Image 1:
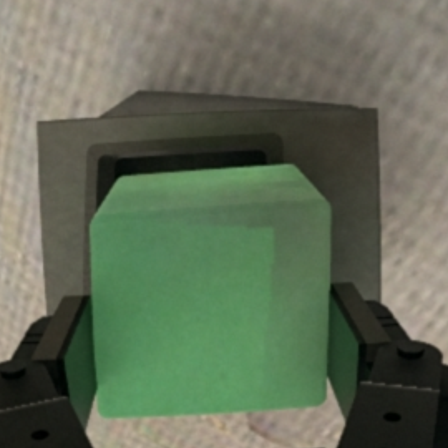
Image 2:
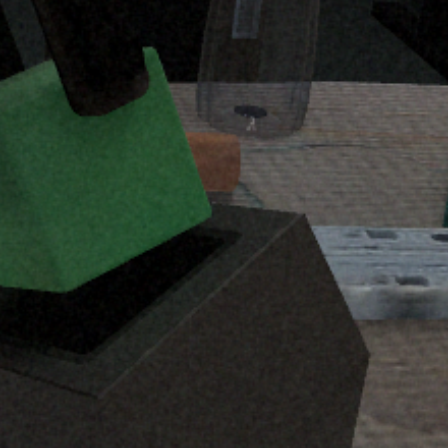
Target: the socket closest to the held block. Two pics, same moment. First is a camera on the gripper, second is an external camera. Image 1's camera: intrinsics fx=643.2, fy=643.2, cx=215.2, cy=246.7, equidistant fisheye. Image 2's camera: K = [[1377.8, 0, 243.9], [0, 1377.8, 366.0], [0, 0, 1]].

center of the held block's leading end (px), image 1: [204, 253]
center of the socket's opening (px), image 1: [180, 233]
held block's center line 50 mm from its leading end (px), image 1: [209, 320]
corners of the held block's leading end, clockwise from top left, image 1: [104, 174], [297, 163], [298, 327], [120, 337]
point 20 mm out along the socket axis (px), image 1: [173, 239]
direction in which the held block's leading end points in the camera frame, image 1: [-0.04, -0.29, 0.96]
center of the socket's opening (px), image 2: [102, 285]
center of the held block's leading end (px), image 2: [90, 250]
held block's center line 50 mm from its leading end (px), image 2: [27, 85]
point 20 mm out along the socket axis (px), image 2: [69, 228]
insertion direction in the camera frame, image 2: [0.40, 0.76, 0.51]
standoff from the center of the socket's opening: 6.9 mm
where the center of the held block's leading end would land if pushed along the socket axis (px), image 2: [100, 269]
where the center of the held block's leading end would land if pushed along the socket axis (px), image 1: [205, 251]
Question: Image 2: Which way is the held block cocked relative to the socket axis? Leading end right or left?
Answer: left
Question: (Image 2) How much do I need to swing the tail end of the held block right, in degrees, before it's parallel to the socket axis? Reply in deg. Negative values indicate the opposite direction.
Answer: -9
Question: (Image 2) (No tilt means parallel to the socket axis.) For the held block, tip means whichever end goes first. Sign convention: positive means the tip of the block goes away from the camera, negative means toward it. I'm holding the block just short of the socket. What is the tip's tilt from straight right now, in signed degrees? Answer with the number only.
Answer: -8
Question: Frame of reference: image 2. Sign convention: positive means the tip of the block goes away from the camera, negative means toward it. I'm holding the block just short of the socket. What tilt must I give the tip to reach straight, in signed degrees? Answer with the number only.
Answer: 8
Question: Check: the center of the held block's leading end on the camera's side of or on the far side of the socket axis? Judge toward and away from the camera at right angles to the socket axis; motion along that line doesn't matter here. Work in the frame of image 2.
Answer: far side
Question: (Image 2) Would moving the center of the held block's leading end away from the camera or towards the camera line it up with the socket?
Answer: towards
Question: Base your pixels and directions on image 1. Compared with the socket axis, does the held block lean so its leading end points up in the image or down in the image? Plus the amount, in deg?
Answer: up, 11 deg
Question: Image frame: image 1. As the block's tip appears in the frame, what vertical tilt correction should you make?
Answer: Tip tilted down
